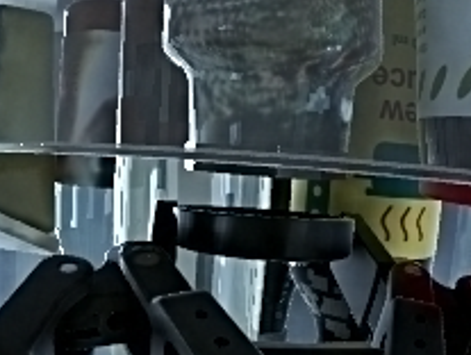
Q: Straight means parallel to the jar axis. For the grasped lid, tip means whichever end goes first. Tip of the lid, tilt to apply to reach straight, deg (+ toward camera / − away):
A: 5°

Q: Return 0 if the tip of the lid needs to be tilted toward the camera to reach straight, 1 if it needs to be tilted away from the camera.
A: 0
